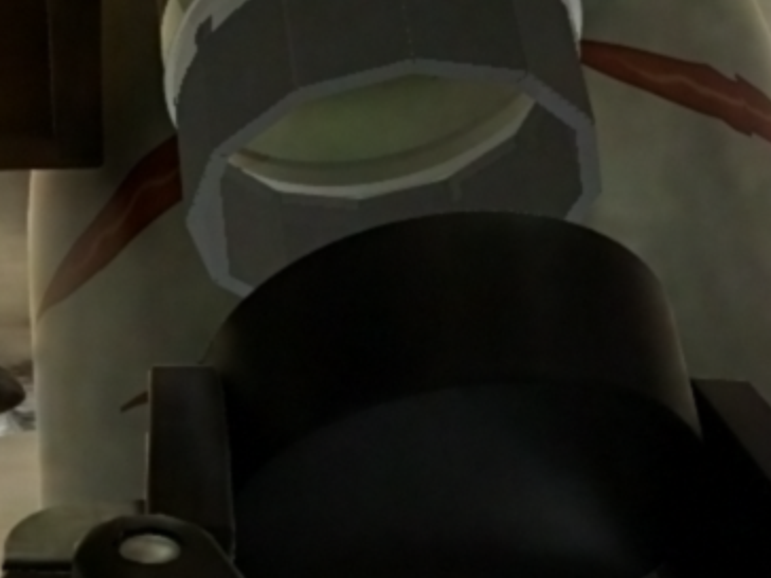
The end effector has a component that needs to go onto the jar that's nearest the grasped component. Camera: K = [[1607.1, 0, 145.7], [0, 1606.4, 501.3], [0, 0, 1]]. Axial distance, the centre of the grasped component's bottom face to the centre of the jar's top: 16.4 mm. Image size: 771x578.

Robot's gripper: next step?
Swing the component's tail end 6° farther from the camera, pivoting on its leading end. Move the component 0.9 mm left and 7.9 mm closer to the camera. Then slide it straight on.
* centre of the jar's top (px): (395, 209)
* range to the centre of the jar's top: 17.6 cm
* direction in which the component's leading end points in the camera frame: [-0.03, -0.82, 0.57]
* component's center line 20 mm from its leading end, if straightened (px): (456, 544)
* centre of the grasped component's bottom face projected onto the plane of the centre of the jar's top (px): (410, 251)
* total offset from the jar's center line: 7.9 mm
